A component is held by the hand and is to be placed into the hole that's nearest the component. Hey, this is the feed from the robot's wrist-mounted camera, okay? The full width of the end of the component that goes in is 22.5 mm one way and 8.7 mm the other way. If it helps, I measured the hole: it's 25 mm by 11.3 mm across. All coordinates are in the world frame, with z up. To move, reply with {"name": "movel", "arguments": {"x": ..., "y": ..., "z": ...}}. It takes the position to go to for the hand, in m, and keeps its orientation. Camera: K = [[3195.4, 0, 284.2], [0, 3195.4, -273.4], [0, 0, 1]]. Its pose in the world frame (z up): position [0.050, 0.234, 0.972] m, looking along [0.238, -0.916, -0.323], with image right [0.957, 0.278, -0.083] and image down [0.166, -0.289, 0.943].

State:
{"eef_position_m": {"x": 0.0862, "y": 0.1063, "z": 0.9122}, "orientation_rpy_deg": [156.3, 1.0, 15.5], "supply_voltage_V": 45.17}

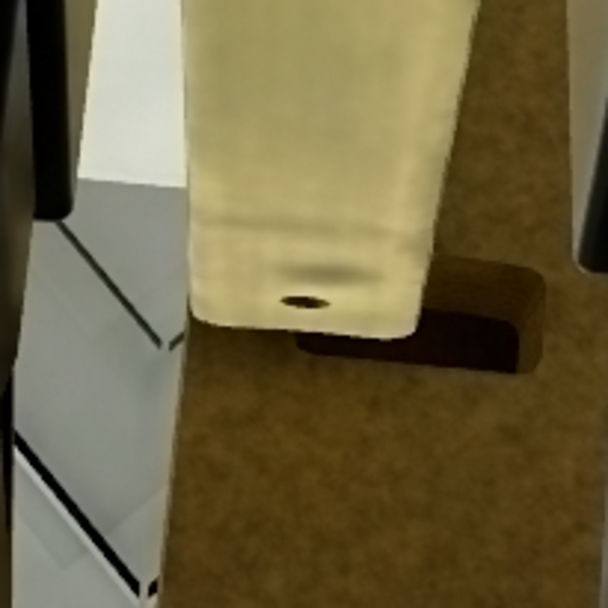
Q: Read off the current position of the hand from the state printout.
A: {"x": 0.0862, "y": 0.1063, "z": 0.9122}
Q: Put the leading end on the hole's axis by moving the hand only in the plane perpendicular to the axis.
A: {"name": "movel", "arguments": {"x": 0.0975, "y": 0.1095, "z": 0.9122}}
